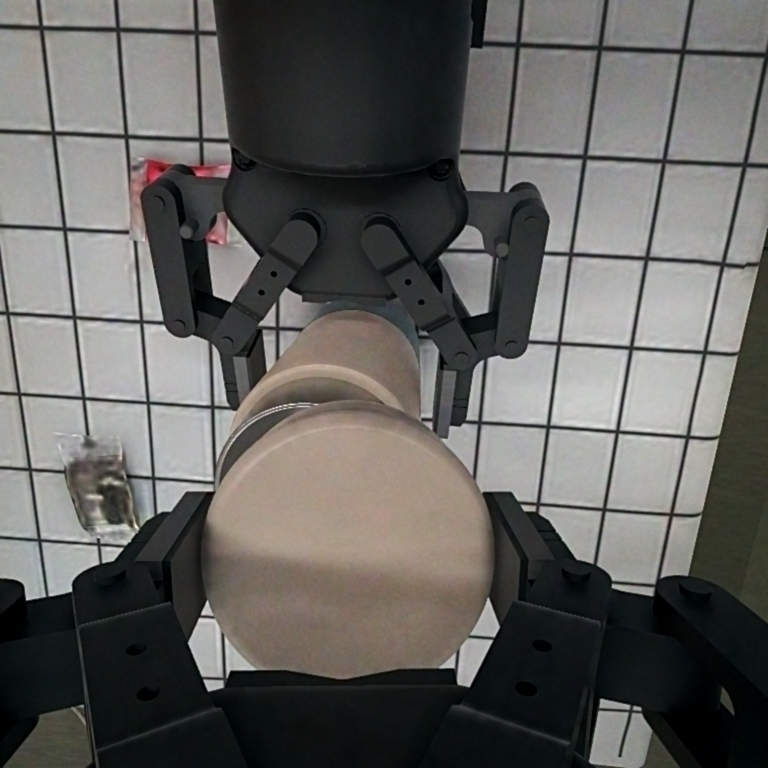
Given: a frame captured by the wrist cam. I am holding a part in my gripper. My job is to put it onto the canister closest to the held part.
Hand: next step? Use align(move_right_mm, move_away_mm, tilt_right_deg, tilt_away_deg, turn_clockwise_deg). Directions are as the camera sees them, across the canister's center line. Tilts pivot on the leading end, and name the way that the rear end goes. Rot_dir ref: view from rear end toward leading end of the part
align(-13.0, 4.2, -1, 15, 0)
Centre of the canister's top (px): (310, 494)
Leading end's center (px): (351, 521)
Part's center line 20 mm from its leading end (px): (349, 545)
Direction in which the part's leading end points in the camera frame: [-0.04, -0.05, 1.00]
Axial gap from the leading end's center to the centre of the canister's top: 15.4 mm
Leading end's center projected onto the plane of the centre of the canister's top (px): (356, 494)
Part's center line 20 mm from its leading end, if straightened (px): (341, 565)
